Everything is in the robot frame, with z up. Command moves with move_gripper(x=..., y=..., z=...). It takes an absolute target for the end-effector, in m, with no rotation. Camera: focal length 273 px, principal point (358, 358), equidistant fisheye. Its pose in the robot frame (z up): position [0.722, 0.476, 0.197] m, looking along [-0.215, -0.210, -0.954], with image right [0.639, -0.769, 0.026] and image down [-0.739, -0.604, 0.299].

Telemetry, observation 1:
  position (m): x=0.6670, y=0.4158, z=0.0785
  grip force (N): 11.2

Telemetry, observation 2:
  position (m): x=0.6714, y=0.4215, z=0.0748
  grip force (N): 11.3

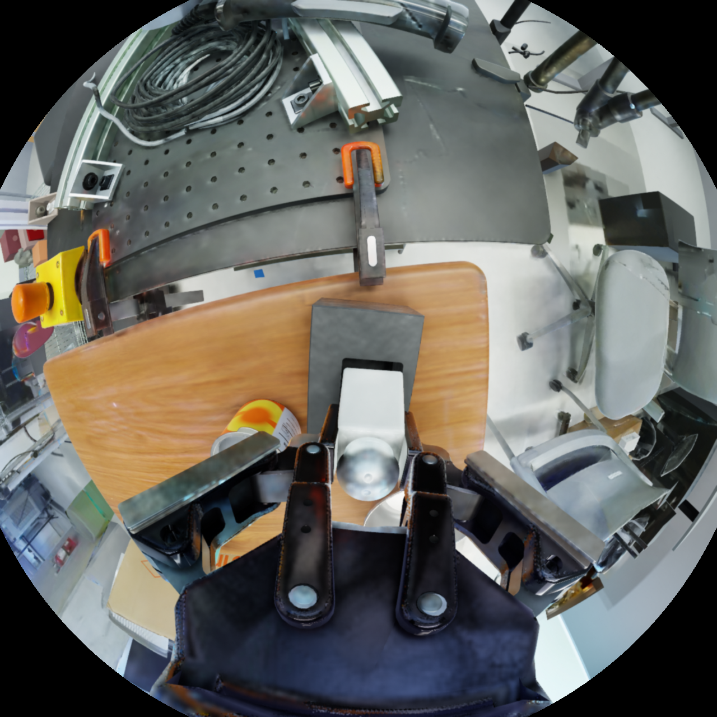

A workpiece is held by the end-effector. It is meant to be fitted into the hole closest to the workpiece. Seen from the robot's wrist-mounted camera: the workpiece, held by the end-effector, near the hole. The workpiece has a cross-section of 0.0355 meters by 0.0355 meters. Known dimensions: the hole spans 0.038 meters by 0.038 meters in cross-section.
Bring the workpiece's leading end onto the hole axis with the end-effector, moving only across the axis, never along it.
move_gripper(x=0.6730, y=0.4236, z=0.0748)
